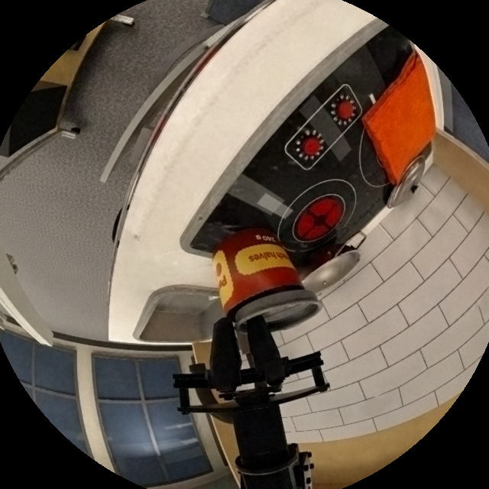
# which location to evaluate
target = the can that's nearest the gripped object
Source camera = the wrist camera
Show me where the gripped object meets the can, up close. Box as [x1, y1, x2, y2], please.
[170, 200, 350, 380]
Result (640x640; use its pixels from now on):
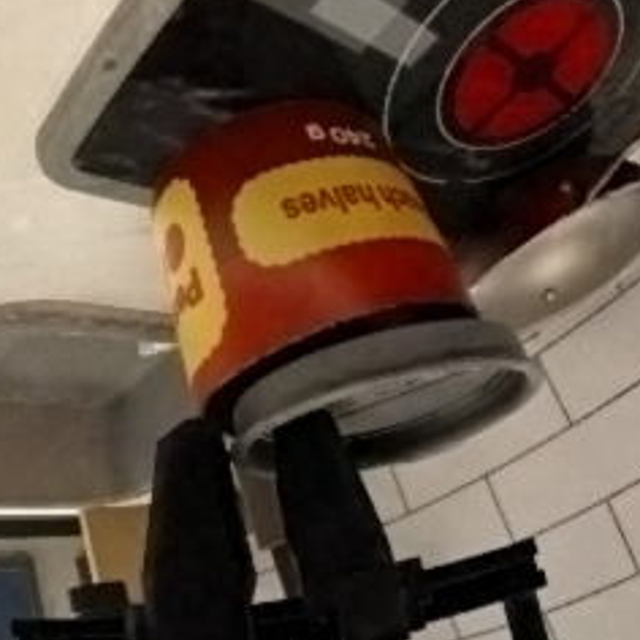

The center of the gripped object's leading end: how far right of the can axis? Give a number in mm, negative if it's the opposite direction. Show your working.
Leading end at [379, 387], can at [344, 379]
Gap along the axis ≈ 5.4 mm
Pushed straight in, it lands at [370, 364]
Its miss has a component of 29.4 px right
Scale that way ≈ 4.67 px/mm
Offset = 29.4 / 4.67 = 6.3 mm
So: 6.3

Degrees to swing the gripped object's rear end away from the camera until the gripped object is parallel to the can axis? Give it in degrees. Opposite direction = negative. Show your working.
If it were straight, the gripped object would be seen about 74° from end-on
It's seen about 72° from end-on
Its rear end leans 74 - 72 = 2° toward the camera, so its leading end points away from the camera
So: 2

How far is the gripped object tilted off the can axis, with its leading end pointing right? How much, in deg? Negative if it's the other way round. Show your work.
Leading end at [379, 387]
10 mm back along its center line: [391, 431]
If it were straight, that would be at [396, 429]
The difference has a component of 6.0 px left
At about 4.93 px/mm, that's 6.0 / 4.93 = 1.2 mm
Its rear end leans asin(1.2 / 10) = 7° that way, so its leading end points right
So: 7

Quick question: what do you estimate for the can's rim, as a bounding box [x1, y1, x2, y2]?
[202, 301, 476, 435]

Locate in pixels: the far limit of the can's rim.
[360, 412]

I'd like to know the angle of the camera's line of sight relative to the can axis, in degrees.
72 degrees

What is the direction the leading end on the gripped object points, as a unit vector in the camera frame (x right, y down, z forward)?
[-0.16, -0.74, 0.65]

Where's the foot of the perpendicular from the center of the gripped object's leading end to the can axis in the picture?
[353, 401]
